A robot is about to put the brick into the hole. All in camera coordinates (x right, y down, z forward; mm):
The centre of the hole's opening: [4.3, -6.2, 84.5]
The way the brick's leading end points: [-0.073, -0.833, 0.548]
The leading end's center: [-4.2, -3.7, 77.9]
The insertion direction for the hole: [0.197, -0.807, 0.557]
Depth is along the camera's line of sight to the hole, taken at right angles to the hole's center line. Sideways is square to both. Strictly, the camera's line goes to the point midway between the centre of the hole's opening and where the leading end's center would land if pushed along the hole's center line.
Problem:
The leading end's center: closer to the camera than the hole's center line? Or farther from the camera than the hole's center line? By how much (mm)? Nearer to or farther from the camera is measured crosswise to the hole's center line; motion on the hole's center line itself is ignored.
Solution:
closer, 3 mm
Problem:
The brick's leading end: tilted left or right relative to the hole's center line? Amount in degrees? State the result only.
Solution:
left, 16°
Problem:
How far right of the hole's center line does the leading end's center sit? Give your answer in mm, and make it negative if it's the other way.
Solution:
-8
